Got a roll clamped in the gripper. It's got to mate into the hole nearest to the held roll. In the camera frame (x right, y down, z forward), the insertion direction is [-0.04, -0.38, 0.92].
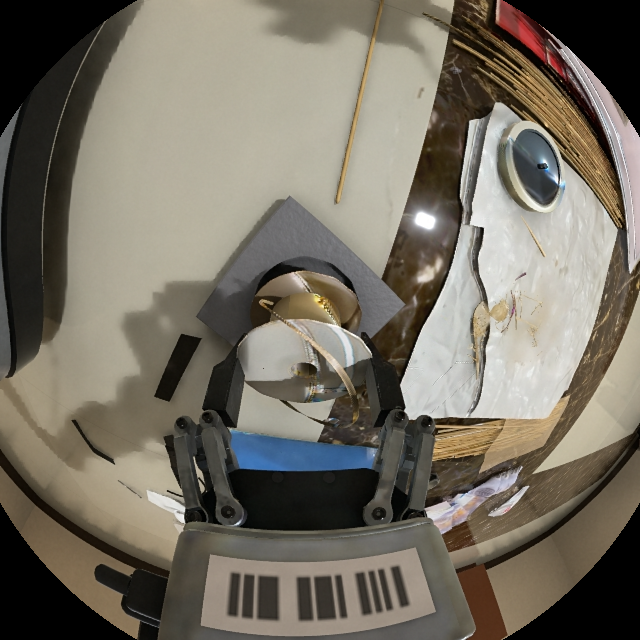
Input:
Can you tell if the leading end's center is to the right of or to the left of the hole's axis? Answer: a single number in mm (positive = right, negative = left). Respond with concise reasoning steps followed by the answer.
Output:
Leading end at [305, 319], hole at [305, 310]
Gap along the axis ≈ 14.7 mm
Pushed straight in, it lands at [306, 311]
Its miss has a component of 1.0 px right
Scale that way ≈ 1.36 px/mm
Offset = 1.0 / 1.36 = 0.7 mm
Answer: 0.7

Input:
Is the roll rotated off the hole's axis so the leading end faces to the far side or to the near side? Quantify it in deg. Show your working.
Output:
Leading end at [305, 319]
50 mm back along its center line: [304, 380]
If it were straight, that would be at [304, 356]
The difference has a component of 26.9 px to the far side
At about 1.58 px/mm, that's 26.9 / 1.58 = 17.0 mm
Its back end leans asin(17.0 / 50) = 20° that way, so its leading end points to the near side
Answer: Near side, 20°

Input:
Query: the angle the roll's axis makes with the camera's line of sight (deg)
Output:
42°

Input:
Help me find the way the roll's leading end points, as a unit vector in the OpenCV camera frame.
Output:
[-0.02, -0.68, 0.74]

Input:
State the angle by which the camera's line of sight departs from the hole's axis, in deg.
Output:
21°

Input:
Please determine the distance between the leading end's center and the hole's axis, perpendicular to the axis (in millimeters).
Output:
0.9 mm
